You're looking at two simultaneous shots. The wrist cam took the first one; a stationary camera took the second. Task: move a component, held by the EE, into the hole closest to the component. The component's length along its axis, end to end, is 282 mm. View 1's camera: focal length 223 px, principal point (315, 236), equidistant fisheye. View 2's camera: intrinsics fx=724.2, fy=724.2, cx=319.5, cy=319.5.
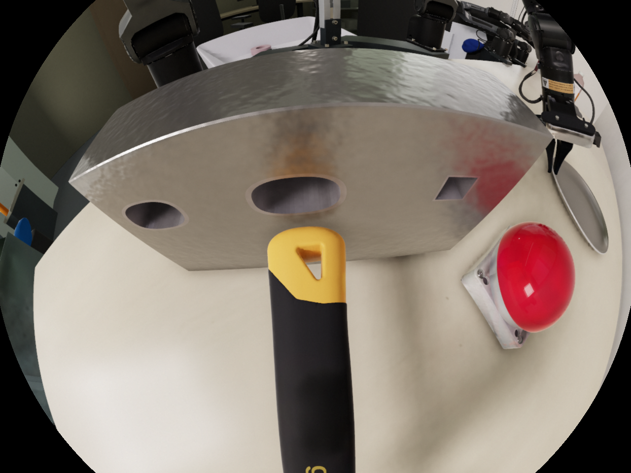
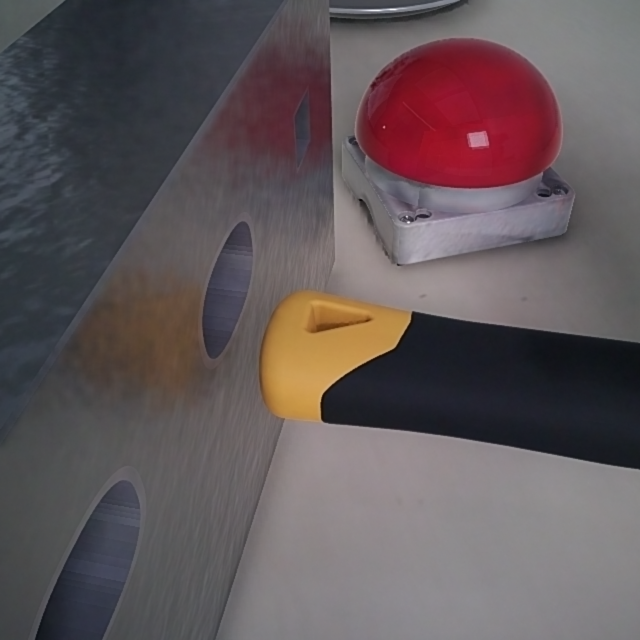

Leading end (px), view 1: (305, 233)
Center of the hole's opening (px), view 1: (295, 197)
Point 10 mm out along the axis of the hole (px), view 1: (296, 217)
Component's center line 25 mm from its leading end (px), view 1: (308, 285)
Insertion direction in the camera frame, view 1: [-0.06, -0.90, 0.44]
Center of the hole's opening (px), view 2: (229, 287)
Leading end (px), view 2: (267, 348)
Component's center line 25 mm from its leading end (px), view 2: (364, 361)
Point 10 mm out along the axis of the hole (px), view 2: (271, 292)
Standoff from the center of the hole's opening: 6.8 mm
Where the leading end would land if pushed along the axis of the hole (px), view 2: (241, 345)
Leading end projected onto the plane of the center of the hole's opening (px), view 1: (304, 221)

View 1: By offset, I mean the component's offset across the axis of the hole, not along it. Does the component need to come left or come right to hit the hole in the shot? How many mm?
Left, 3.6 mm

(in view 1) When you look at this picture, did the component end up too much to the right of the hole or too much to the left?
right

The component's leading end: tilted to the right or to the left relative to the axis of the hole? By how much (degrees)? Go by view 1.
0°

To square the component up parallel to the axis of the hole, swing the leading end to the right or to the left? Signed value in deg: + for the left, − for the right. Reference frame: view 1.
0

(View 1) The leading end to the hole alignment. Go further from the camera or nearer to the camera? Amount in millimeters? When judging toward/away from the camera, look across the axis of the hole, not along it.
Nearer, 20.6 mm

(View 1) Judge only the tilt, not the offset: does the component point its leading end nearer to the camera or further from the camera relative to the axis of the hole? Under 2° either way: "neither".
neither

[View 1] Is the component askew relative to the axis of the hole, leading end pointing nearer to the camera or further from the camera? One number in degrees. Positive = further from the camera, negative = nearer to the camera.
-1
